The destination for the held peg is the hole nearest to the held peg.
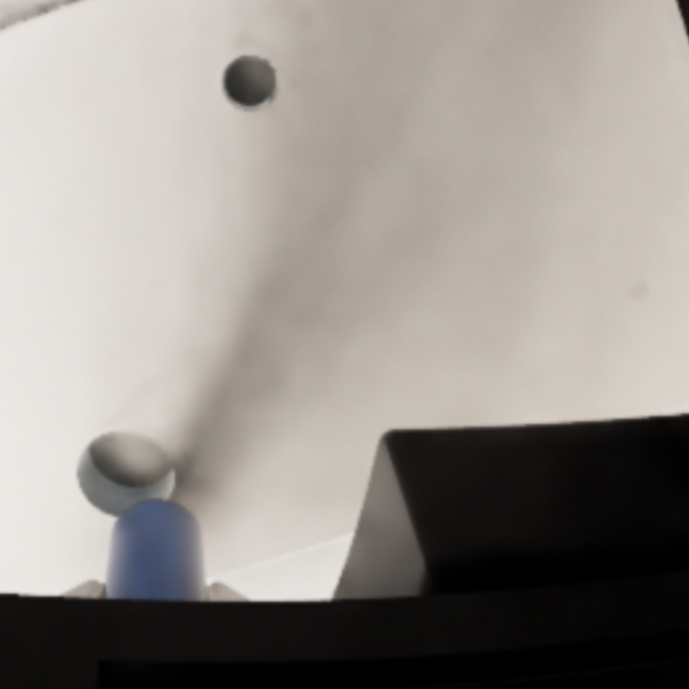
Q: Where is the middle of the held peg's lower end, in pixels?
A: (156, 539)
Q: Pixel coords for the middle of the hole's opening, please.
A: (125, 475)
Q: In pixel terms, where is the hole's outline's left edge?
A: (77, 464)
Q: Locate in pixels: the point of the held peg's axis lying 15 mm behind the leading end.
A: (155, 578)
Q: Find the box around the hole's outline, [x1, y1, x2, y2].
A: [77, 431, 174, 518]
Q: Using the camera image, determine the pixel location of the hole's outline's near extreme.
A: (134, 432)
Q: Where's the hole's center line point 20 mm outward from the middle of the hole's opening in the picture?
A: (112, 523)
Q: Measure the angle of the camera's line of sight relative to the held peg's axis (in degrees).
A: 26
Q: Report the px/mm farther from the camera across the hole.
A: 5.0
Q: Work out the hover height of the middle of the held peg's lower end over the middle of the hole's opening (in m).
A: 0.0094
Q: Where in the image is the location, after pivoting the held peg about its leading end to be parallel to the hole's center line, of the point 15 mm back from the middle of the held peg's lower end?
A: (149, 580)
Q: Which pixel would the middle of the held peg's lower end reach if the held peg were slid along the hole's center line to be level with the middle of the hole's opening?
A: (160, 516)
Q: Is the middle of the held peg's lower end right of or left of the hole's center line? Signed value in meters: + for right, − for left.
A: 0.0077
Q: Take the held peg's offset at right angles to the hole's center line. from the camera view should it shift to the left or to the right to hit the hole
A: to the left
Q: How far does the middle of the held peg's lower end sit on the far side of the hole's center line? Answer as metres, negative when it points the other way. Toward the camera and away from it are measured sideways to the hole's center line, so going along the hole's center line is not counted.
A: 0.0065
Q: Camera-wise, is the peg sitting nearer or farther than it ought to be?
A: farther
